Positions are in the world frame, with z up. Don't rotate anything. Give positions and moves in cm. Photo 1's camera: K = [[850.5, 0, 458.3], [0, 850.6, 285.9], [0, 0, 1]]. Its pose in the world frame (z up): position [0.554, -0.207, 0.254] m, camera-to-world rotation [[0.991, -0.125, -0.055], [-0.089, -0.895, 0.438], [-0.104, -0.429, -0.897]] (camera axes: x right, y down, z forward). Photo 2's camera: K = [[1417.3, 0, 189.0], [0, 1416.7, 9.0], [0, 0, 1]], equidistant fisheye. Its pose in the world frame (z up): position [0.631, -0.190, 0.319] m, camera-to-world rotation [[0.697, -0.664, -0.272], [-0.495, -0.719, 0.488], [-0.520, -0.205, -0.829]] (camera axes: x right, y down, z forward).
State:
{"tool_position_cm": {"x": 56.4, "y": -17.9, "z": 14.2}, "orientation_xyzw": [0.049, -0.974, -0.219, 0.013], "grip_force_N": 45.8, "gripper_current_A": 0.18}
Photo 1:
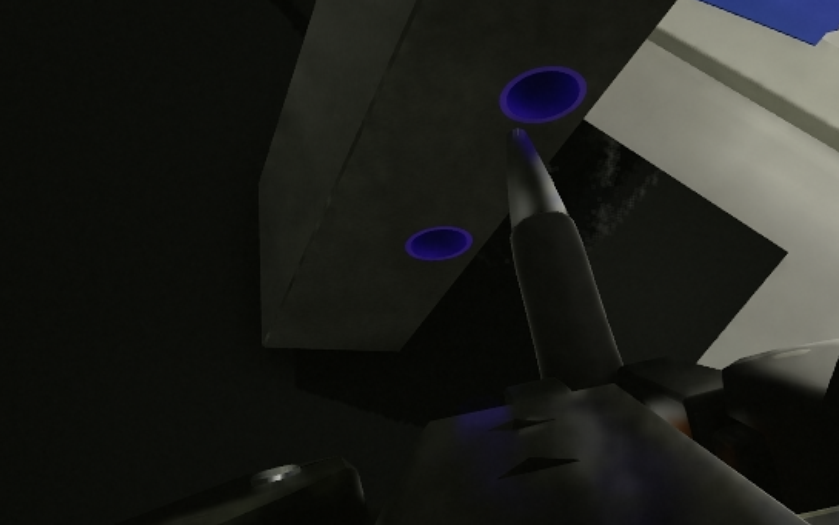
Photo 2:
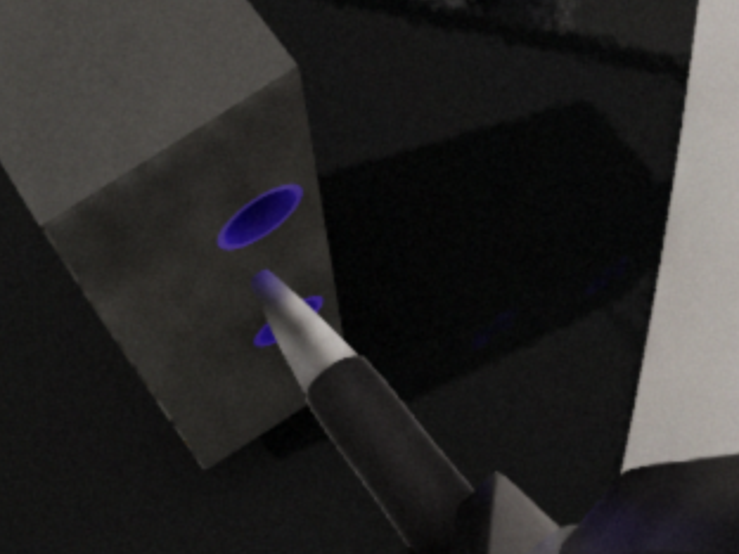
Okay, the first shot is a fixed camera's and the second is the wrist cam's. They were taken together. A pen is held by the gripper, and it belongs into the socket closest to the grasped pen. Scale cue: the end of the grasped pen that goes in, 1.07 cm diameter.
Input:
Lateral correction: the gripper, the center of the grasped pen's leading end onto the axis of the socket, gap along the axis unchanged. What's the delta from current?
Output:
{"x": 0.6, "y": 0.0, "z": 0.0}
